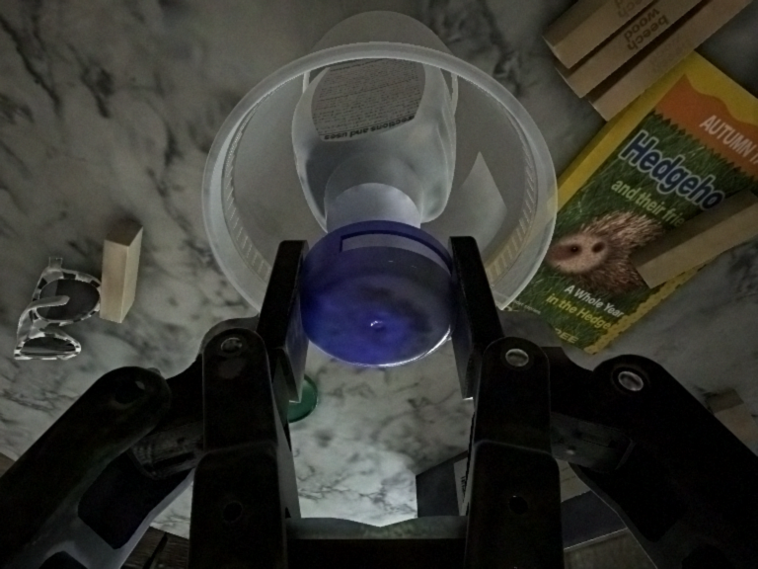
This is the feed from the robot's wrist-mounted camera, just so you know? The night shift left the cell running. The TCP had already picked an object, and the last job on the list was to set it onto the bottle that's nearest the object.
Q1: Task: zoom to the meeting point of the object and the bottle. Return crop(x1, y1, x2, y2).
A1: crop(250, 140, 540, 430)
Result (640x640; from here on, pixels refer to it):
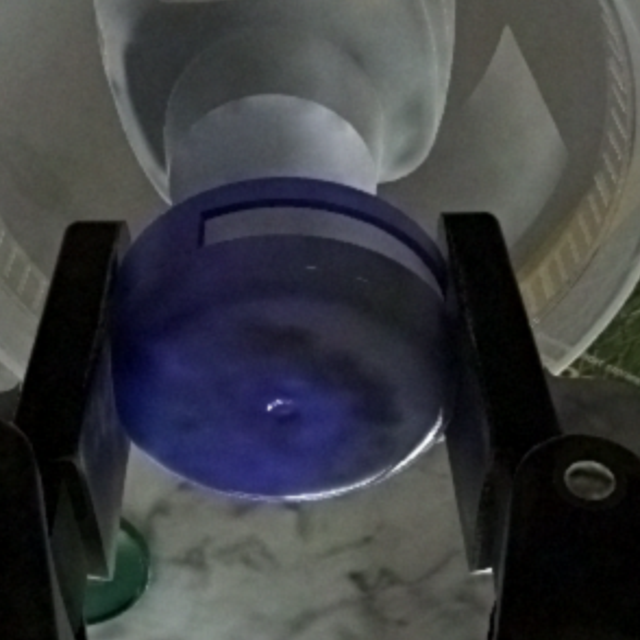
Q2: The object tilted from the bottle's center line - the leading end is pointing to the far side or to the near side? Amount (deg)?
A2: 6 deg to the near side
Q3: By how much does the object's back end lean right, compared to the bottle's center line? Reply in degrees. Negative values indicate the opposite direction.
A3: 0
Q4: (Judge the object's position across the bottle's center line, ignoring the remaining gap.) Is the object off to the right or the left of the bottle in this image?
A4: The right
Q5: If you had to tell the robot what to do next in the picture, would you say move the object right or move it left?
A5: I'd say move it left.
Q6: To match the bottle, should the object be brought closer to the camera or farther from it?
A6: Farther
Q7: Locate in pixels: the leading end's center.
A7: (284, 309)
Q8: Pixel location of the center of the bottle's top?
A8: (272, 188)
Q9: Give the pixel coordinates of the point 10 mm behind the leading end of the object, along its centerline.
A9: (283, 372)
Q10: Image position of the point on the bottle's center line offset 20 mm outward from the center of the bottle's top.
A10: (270, 271)
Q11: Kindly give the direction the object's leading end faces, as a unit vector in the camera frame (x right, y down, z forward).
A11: [0.00, -0.71, 0.70]
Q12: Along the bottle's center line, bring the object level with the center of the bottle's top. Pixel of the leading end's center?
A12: (285, 163)
